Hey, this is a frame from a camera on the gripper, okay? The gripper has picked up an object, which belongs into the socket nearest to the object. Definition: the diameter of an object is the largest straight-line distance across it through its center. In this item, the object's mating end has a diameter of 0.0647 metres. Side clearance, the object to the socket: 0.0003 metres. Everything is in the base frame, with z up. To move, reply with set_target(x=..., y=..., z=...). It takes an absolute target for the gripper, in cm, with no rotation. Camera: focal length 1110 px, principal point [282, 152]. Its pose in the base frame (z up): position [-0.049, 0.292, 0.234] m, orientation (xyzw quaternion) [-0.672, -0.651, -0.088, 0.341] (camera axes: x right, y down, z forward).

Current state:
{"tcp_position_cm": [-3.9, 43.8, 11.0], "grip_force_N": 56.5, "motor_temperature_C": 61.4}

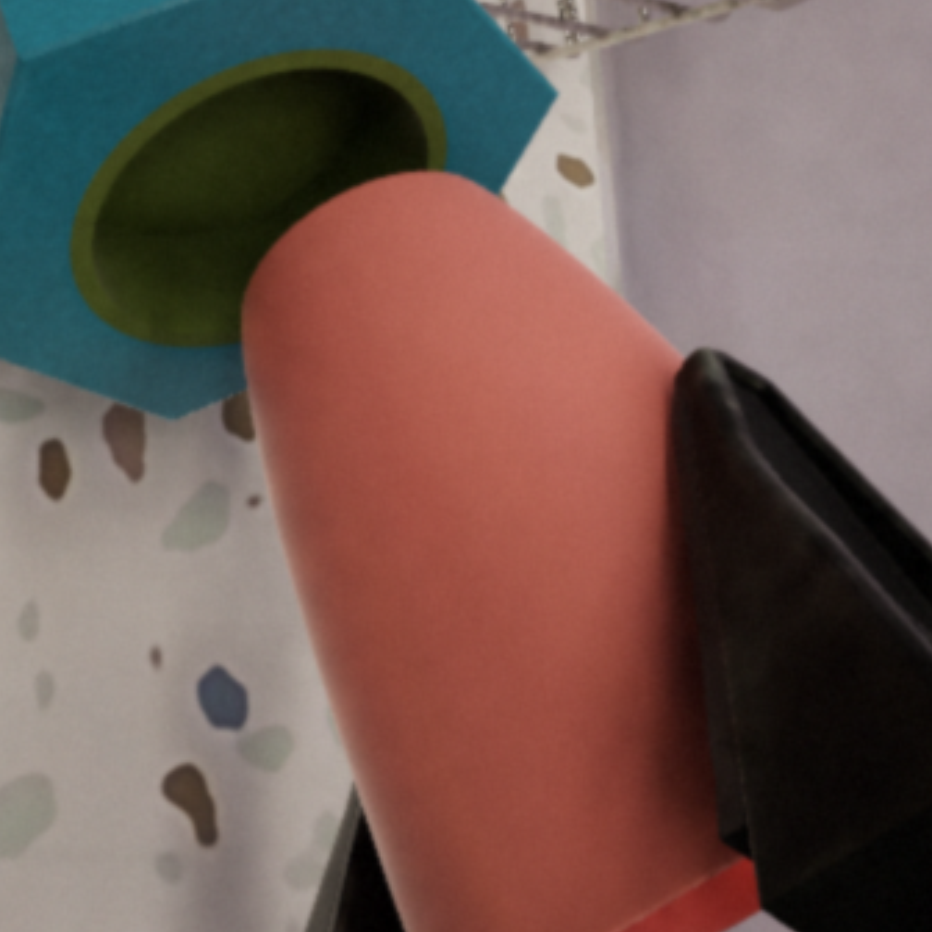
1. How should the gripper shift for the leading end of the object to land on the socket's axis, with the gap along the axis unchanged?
set_target(x=-4.0, y=42.0, z=11.1)

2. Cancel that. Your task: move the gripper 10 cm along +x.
set_target(x=6.1, y=43.8, z=11.0)
